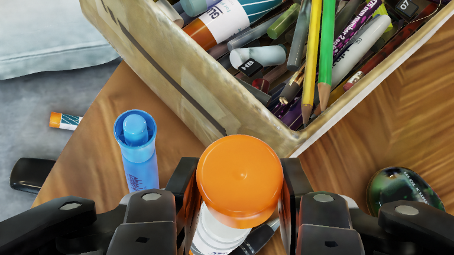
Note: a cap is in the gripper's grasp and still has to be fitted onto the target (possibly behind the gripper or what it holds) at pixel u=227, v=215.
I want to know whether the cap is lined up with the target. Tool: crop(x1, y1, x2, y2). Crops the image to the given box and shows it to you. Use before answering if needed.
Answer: crop(190, 115, 330, 255)
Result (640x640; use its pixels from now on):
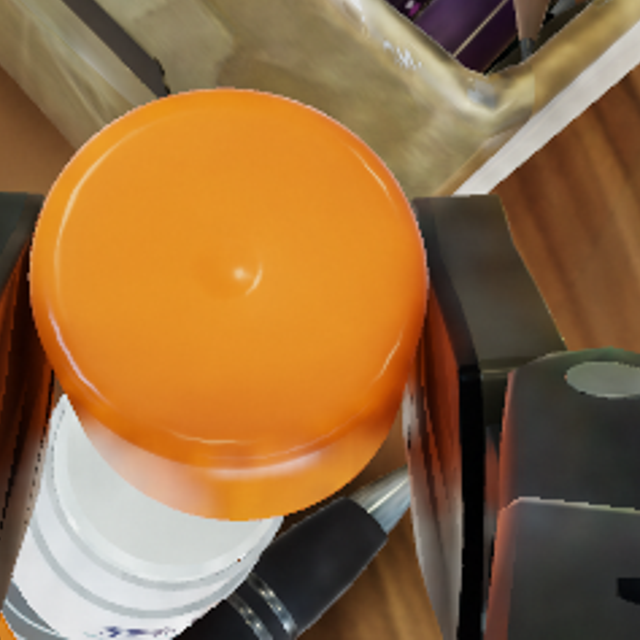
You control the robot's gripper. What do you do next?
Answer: Tilt the cap's top 10° to the right, pivoting on its lower end. Shift the cap 2.3 mm toward the bottom of the picture. Then push it straight on.
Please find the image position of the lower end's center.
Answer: (234, 349)
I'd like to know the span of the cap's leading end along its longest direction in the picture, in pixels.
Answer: 345 px
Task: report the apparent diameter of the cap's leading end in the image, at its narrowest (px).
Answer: 330 px
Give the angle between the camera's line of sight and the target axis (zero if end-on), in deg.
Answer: 14°
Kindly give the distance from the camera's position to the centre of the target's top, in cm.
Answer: 18.2 cm
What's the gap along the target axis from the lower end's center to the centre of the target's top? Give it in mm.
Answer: Unclear from nearly end-on: probably 19 to 39 mm. A side view would settle it.
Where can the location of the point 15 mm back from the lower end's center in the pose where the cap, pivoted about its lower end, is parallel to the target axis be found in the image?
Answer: (270, 299)
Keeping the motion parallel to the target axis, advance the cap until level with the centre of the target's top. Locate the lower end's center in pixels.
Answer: (171, 434)
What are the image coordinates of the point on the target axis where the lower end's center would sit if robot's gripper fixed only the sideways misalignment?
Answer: (234, 377)
